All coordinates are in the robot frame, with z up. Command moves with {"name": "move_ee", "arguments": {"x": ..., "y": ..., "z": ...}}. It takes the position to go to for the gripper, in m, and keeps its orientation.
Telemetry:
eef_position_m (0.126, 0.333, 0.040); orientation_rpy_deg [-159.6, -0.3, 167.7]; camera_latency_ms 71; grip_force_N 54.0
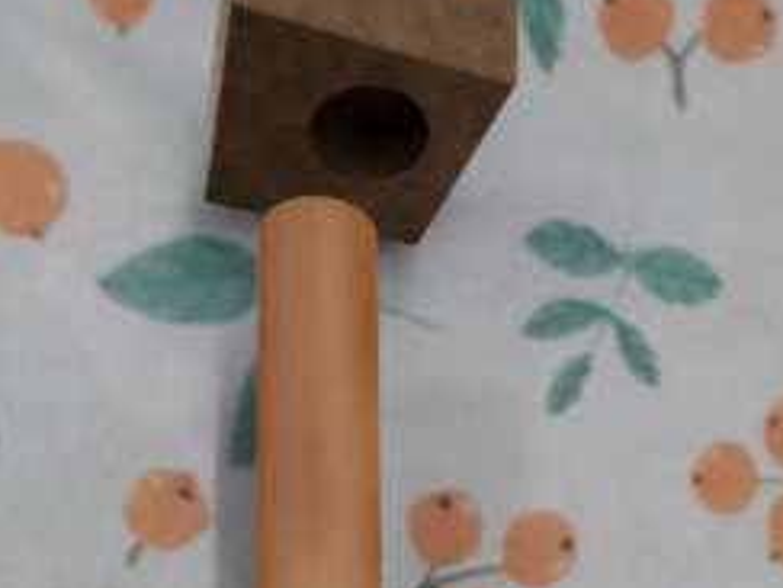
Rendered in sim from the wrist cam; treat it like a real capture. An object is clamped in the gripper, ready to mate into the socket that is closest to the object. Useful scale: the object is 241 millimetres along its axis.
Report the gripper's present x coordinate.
0.126
